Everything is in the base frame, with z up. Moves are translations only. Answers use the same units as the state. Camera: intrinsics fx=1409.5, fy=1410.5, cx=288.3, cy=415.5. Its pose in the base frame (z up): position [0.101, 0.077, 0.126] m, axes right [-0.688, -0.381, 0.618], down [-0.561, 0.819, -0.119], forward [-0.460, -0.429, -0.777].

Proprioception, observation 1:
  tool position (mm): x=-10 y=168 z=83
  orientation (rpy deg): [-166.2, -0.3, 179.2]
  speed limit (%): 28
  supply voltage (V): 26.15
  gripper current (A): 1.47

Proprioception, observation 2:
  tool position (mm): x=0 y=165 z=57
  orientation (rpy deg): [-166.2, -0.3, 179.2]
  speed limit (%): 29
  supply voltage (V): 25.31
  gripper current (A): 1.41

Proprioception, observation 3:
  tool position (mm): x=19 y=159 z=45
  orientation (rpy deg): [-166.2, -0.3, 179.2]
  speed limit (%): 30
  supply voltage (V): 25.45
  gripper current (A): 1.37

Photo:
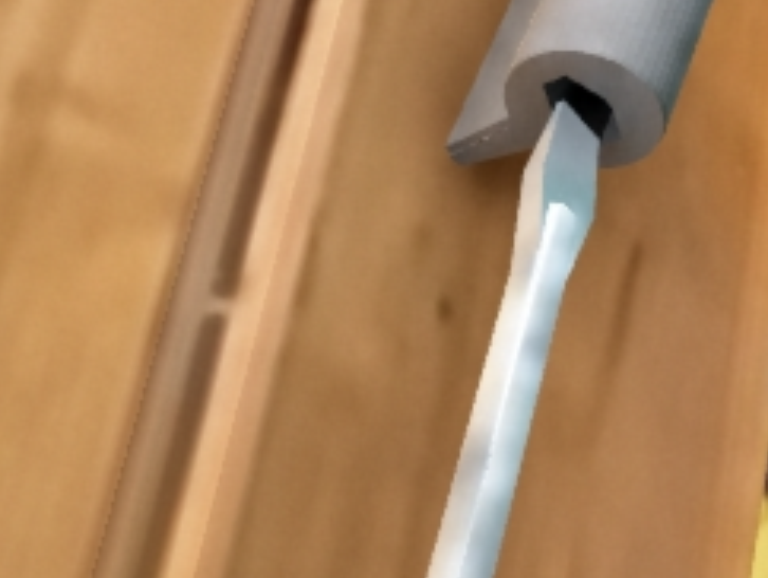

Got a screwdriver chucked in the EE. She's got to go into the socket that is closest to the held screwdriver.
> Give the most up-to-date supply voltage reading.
25.45 V

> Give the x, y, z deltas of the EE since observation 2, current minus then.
x=19 y=-6 z=-12

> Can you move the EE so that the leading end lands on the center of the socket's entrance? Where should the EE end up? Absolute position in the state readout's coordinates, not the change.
x=19 y=157 z=45
